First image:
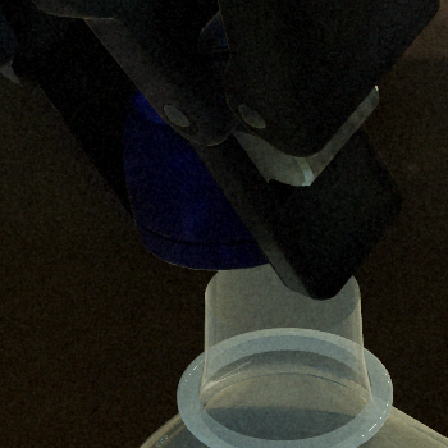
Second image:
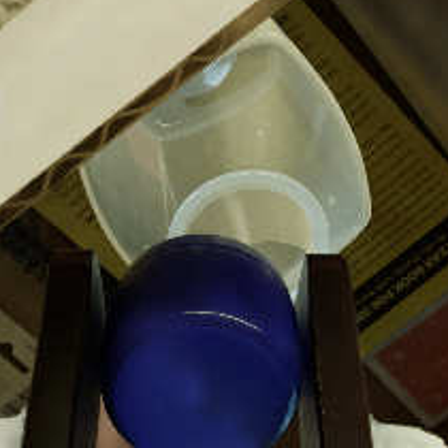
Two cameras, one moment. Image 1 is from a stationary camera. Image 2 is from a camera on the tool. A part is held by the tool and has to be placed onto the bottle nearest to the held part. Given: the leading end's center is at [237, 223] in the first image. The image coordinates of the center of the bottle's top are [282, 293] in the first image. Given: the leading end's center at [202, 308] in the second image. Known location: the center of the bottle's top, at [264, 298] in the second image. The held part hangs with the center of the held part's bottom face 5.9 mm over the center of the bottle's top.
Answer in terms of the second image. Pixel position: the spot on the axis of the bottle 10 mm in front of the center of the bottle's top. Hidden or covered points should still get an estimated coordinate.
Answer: [275, 331]

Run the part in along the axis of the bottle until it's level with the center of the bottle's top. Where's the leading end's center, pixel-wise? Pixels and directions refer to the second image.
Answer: [198, 289]

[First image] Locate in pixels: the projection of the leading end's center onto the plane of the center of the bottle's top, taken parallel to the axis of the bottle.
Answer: [238, 255]

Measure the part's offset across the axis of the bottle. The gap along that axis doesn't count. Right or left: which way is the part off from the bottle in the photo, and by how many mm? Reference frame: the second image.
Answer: Left, 11.1 mm

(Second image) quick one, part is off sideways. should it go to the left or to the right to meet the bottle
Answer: to the right

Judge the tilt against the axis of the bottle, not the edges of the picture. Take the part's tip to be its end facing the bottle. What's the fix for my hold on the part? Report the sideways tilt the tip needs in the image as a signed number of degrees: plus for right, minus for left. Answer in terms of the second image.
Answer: -6°

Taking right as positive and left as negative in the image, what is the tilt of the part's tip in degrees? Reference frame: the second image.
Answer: 6°

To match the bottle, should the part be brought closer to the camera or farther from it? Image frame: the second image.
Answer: Farther

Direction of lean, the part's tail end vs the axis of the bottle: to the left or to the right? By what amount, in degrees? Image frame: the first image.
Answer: Left, 5°

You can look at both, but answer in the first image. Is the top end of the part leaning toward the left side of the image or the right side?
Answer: Left side
